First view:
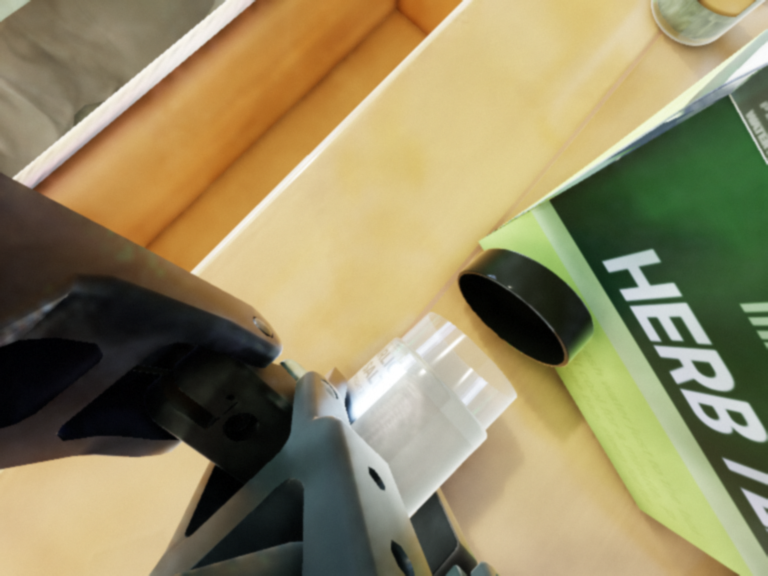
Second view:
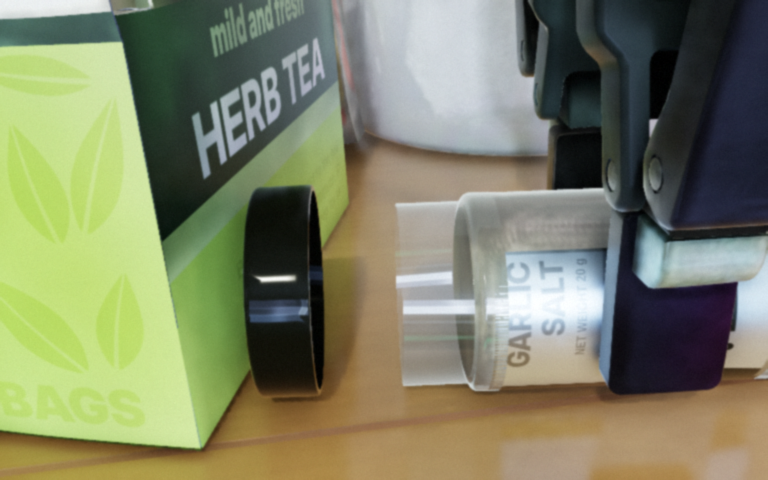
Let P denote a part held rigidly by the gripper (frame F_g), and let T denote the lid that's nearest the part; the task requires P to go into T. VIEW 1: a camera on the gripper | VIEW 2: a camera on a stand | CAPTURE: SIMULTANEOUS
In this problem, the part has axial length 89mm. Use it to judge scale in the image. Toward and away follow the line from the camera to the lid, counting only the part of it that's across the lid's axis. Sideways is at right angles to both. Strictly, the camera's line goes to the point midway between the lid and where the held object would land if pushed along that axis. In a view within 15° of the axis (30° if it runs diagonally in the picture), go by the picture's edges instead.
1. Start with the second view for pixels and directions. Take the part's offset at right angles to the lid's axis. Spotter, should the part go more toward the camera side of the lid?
Yes

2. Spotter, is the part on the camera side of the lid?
No

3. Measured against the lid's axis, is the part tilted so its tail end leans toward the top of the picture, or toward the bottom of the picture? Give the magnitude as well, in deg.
0.1 degrees up

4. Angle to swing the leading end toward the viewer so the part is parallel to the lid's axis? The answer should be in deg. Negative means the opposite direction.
0.5
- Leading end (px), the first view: (468, 353)
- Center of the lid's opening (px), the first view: (504, 318)
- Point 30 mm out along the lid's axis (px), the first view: (444, 378)
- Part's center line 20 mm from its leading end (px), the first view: (427, 393)
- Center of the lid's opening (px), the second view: (317, 289)
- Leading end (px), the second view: (399, 293)
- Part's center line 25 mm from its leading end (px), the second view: (513, 289)
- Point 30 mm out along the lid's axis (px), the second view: (455, 284)
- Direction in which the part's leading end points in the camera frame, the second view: [-1.00, 0.04, -0.01]
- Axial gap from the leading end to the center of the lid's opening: 18 mm
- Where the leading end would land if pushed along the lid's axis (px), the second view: (317, 297)
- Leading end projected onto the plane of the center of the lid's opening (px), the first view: (502, 319)
